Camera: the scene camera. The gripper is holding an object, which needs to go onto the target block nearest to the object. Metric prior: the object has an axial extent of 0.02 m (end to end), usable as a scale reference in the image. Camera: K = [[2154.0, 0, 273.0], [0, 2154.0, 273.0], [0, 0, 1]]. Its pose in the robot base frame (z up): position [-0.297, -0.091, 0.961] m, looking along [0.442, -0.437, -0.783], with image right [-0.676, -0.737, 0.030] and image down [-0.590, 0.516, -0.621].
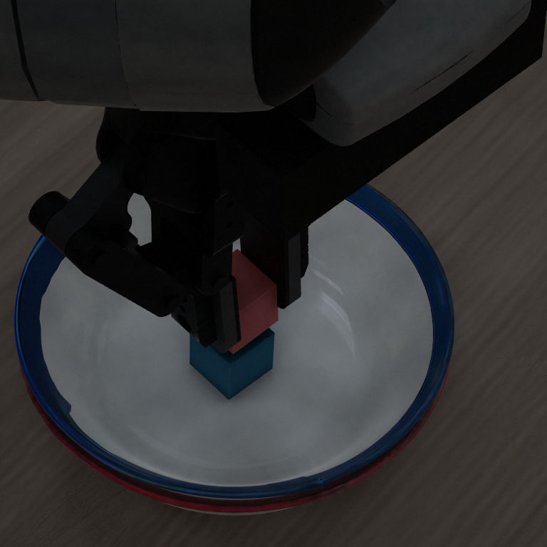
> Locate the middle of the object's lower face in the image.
x=236, y=319
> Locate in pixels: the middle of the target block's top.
x=232, y=330
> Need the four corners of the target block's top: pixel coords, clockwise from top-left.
x=188, y=327, x=234, y=295, x=275, y=332, x=229, y=365
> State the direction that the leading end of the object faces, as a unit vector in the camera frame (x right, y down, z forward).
[0.02, 0.60, 0.80]
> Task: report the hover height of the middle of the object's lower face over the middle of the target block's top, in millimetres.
3.0
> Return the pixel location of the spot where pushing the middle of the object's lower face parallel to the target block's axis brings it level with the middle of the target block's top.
x=236, y=325
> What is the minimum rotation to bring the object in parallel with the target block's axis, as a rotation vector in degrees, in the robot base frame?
[3, -1, 0]
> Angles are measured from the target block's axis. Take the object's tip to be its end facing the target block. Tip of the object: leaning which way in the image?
Right
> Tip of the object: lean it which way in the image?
Left
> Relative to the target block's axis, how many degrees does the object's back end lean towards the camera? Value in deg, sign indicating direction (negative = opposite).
2
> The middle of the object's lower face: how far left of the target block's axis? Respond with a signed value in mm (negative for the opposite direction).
-1.2
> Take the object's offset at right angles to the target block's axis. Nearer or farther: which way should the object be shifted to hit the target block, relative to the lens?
Nearer
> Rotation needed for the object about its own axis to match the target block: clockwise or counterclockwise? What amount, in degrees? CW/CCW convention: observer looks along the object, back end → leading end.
0°
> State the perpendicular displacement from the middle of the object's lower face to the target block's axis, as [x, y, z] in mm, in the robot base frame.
[-0.7, 2.3, 0.0]
